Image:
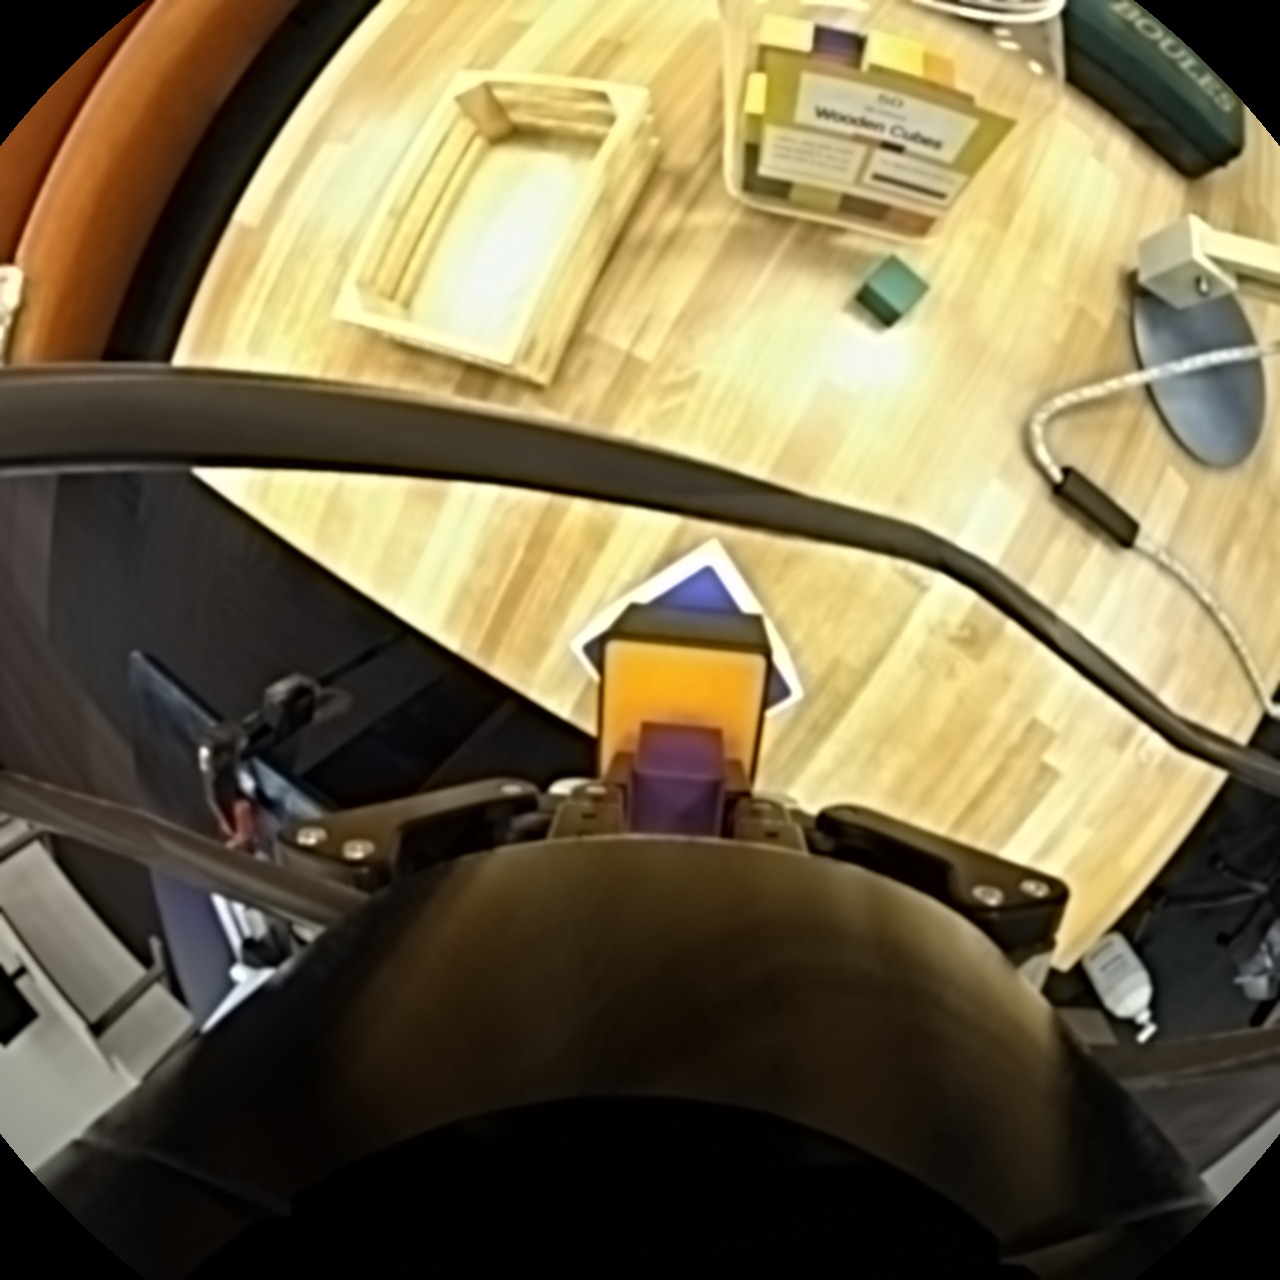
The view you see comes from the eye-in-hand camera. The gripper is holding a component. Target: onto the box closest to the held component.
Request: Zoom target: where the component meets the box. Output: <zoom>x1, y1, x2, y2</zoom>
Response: <zoom>480, 500, 880, 900</zoom>
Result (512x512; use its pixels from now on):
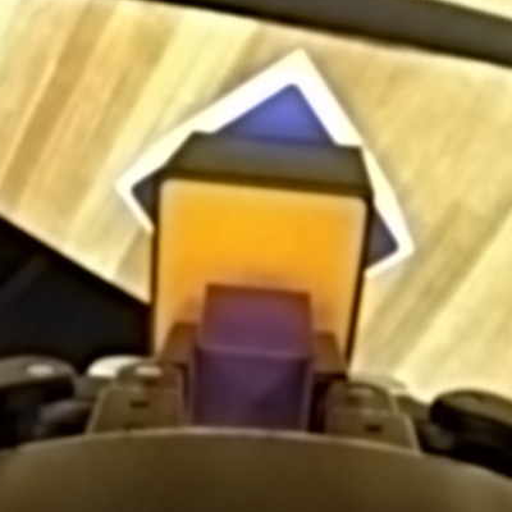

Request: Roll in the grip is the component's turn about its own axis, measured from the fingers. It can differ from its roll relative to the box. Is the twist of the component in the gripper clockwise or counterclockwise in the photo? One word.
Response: clockwise

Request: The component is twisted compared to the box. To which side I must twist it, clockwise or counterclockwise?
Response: Counterclockwise

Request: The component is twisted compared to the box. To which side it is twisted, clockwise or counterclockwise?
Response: Clockwise

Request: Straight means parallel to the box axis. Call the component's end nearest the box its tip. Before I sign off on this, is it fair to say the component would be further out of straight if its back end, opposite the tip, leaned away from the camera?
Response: Yes

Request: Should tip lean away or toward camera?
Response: away

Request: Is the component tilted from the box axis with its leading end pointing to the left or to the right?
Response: Left

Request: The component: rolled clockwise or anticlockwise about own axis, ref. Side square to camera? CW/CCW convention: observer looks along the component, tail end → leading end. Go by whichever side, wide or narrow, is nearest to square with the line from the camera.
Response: Clockwise

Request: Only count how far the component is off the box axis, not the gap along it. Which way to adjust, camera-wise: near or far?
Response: Near.

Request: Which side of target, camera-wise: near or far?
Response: Far.

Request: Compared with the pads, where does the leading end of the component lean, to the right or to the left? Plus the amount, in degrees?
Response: 1 deg left

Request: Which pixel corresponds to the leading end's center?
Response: (253, 327)

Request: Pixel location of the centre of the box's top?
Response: (255, 284)

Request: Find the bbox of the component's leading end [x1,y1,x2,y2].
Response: [198, 280, 311, 371]

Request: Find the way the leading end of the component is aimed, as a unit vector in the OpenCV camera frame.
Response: [0.08, -0.42, 0.91]

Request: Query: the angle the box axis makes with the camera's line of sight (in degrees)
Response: 24

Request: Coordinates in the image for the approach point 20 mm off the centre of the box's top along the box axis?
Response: (248, 319)

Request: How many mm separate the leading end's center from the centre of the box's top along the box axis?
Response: 5.9 mm

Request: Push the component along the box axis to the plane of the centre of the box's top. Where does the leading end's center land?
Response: (255, 317)
